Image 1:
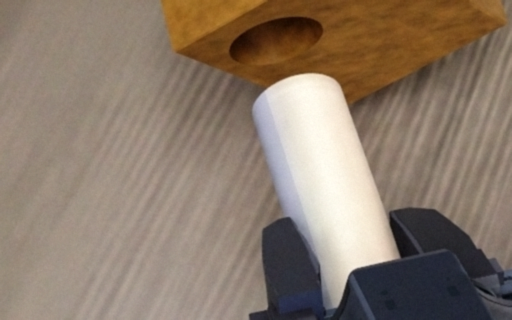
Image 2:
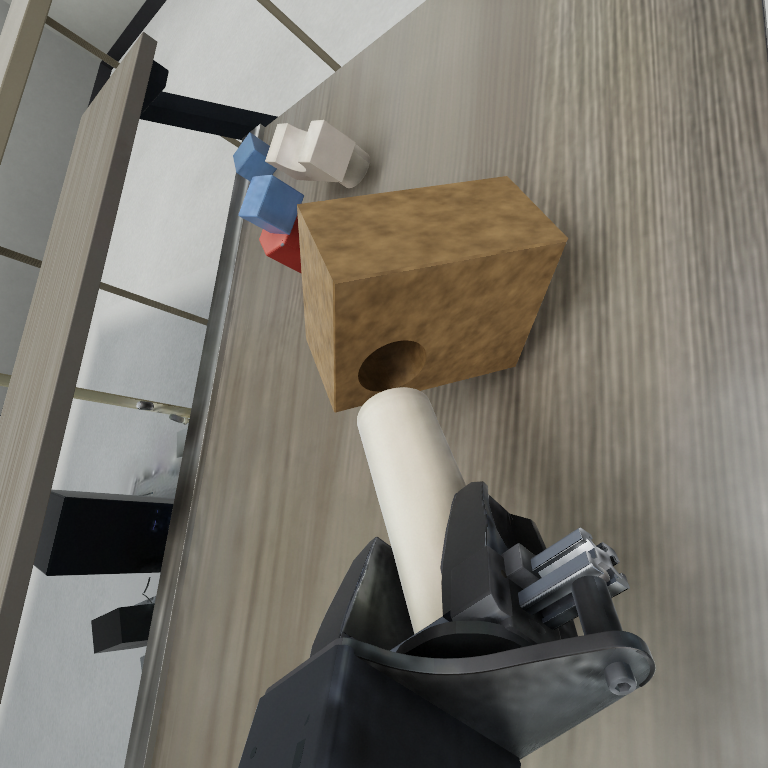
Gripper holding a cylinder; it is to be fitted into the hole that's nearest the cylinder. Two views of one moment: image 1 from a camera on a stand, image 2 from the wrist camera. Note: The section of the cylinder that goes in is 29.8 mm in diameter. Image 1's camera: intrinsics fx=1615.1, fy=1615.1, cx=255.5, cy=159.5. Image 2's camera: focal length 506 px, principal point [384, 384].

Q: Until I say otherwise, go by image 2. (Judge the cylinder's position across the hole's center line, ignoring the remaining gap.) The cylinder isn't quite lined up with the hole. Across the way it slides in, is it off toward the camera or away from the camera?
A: toward
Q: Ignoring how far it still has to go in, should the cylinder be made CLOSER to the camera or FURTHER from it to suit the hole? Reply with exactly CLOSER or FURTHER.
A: FURTHER
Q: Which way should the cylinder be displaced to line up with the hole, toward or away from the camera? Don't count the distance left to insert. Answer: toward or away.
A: away
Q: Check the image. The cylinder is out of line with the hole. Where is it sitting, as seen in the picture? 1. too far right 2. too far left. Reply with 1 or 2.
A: 2
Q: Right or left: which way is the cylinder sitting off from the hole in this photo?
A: left
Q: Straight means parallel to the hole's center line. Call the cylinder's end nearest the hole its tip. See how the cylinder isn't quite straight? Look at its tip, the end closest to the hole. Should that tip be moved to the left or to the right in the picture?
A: Left
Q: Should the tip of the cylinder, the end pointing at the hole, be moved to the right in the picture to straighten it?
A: No
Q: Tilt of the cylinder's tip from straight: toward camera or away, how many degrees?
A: Away, 9°
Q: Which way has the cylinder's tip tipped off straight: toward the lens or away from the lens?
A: Away from the lens, by 9°.
